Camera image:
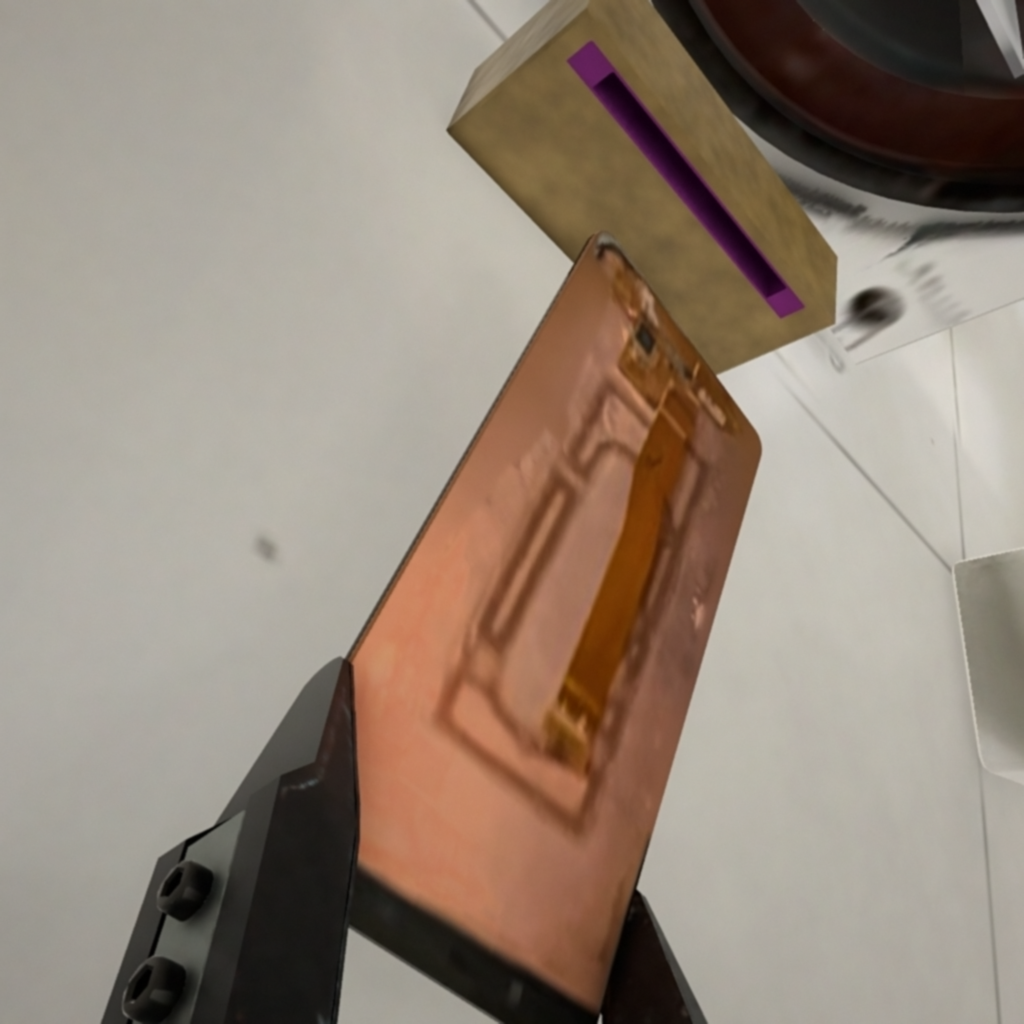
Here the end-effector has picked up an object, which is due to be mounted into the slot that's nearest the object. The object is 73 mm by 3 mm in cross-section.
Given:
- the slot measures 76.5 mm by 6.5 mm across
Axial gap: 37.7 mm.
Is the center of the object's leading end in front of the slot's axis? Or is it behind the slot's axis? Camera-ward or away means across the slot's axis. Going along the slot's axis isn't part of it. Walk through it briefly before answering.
Leading end at [686, 342], slot at [697, 195]
Gap along the axis ≈ 37.7 mm
Pushed straight in, it lands at [702, 244]
Its miss has a component of 47.7 px away from the viewer
Scale that way ≈ 3.25 px/mm
Offset = 47.7 / 3.25 = 14.7 mm
So: behind
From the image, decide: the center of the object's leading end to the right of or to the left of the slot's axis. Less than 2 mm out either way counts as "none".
right
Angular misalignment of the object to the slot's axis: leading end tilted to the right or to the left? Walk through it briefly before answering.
Leading end at [686, 342]
50 mm back along its center line: [627, 486]
If it were straight, that would be at [659, 505]
The difference has a component of 34.3 px to the left
At about 4.74 px/mm, that's 34.3 / 4.74 = 7.2 mm
Its back end leans asin(7.2 / 50) = 8° that way, so its leading end points to the right
So: right
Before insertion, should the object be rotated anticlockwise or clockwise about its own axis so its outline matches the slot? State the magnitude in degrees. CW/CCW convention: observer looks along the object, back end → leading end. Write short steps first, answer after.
Across its leading end, its midline runs from [605, 231] to [756, 438]
Matched to the slot, that would run from [602, 232] to [759, 438]
So it's rolled about 1° clockwise
So: 1° anticlockwise
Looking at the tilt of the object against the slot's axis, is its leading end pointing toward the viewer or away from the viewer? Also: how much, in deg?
5° away
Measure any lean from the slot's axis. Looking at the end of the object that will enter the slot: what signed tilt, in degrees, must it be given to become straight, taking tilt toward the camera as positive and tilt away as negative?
5°
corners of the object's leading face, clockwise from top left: [600, 234], [610, 228], [761, 437], [751, 440]
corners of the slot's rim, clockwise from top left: [592, 87], [613, 71], [787, 288], [766, 298]
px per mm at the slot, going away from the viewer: 3.4
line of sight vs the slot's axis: 35°
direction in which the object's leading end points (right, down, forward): [0.37, -0.73, 0.58]
